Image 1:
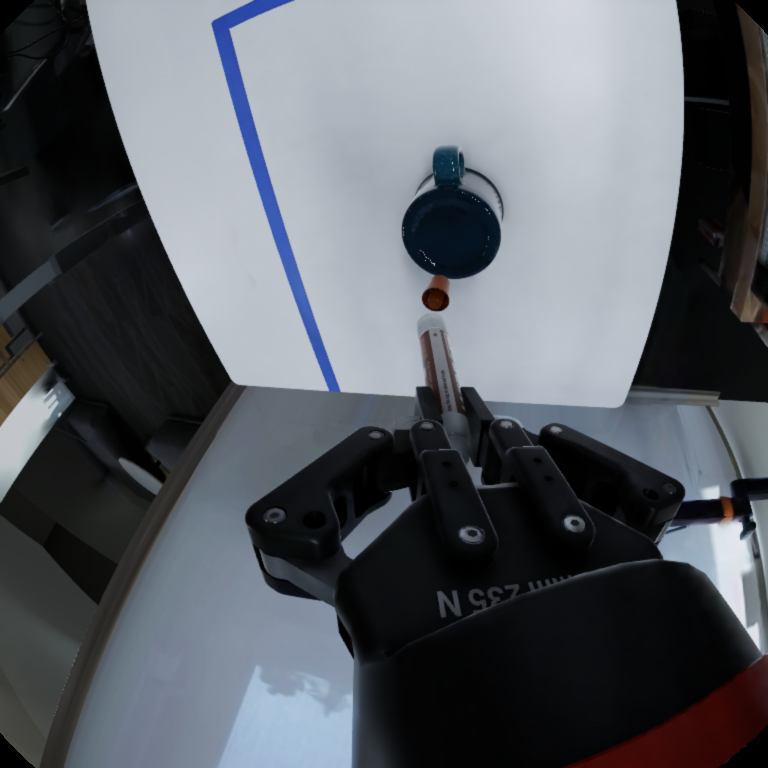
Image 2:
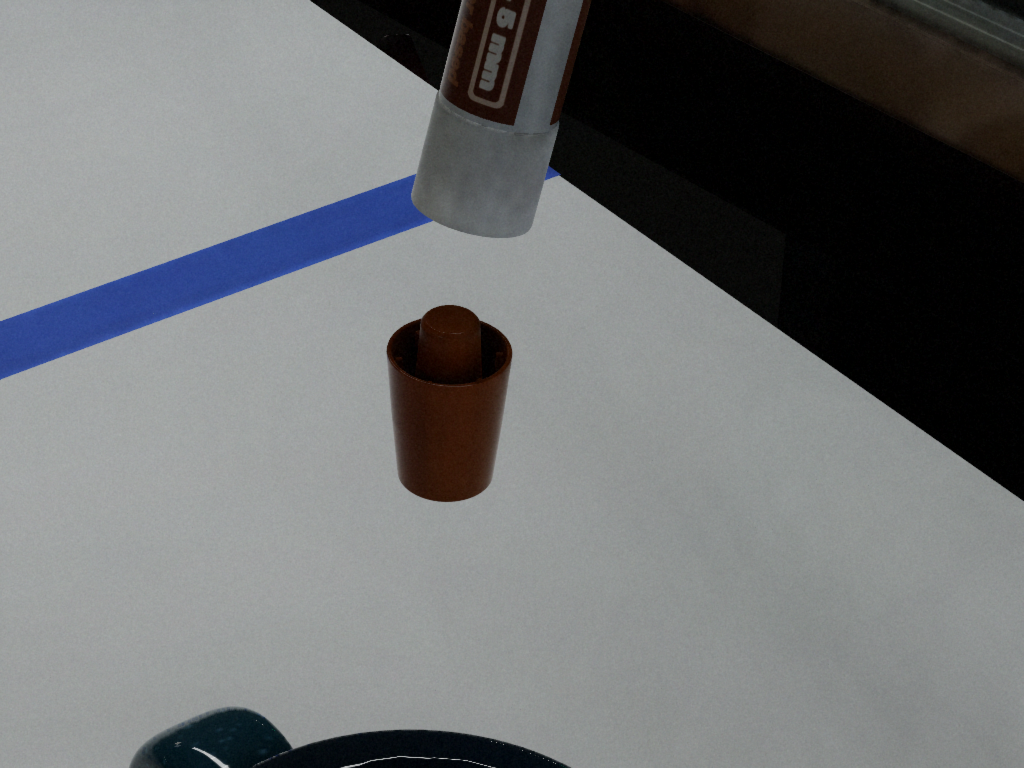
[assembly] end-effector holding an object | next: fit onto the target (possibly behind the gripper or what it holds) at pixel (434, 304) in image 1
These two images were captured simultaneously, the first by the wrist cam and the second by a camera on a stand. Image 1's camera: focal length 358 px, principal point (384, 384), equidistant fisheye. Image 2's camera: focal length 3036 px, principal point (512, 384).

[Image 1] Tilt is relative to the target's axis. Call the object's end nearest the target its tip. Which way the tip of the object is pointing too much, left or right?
It points too much to the left.
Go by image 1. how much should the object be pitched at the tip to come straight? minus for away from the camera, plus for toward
+6°
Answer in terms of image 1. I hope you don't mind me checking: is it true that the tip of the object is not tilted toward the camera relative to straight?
Yes
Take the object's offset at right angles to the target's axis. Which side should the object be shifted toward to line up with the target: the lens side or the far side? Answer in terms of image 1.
the lens side
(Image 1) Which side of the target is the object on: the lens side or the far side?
the far side
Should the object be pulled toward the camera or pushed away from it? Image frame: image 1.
pulled
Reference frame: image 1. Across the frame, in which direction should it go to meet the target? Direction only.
left
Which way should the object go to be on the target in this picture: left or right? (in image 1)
left
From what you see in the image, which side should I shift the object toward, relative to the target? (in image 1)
The left
